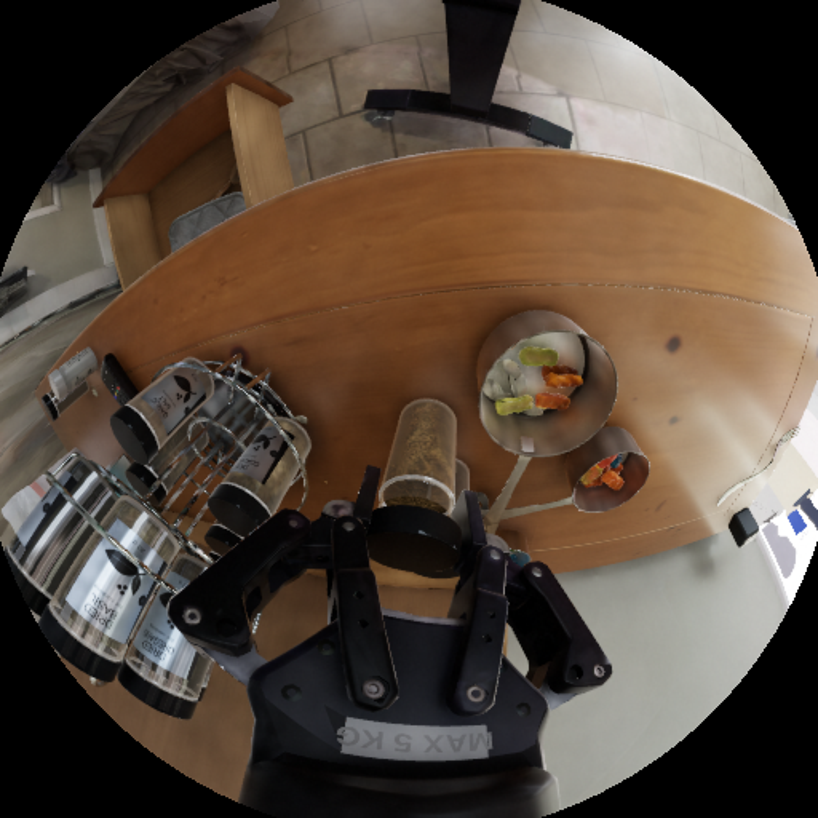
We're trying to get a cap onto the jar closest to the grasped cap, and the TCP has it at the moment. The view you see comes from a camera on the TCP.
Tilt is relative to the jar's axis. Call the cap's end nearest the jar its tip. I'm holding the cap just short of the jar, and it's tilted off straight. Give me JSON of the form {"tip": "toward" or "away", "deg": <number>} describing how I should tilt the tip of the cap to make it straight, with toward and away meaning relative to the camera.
{"tip": "away", "deg": 4}
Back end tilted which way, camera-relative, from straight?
Away from the camera.
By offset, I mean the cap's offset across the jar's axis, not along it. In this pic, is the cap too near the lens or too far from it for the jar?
Too near
